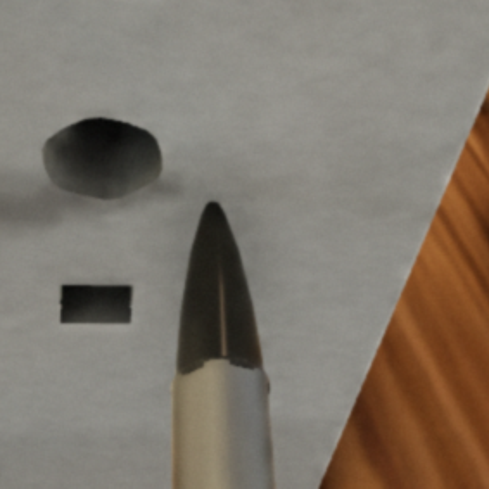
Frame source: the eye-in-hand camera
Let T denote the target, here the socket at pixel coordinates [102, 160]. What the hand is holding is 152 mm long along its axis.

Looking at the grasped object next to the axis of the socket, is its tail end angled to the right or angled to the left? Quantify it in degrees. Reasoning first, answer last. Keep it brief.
Leading end at (212, 205)
20 mm back along its center line: (220, 401)
If it were straight, that would be at (223, 401)
The difference has a component of 3.1 px to the left
At about 12.04 px/mm, that's 3.1 / 12.04 = 0.3 mm
Its tail end leans asin(0.3 / 20) = 1° that way, so its leading end points to the right
So: 1 degree left
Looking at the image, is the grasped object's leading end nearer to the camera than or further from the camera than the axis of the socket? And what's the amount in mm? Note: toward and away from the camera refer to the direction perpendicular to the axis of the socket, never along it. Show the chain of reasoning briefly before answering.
Leading end at (212, 205), socket at (102, 160)
Gap along the axis ≈ 3.3 mm
Pushed straight in, it lands at (211, 179)
Its miss has a component of 20.6 px further from the camera
Scale that way ≈ 6.42 px/mm
Offset = 20.6 / 6.42 = 3.2 mm
So: 3.2 mm further
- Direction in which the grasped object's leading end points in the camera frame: [-0.05, -0.70, 0.71]
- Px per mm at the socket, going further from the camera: 6.6
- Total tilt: 1 degree
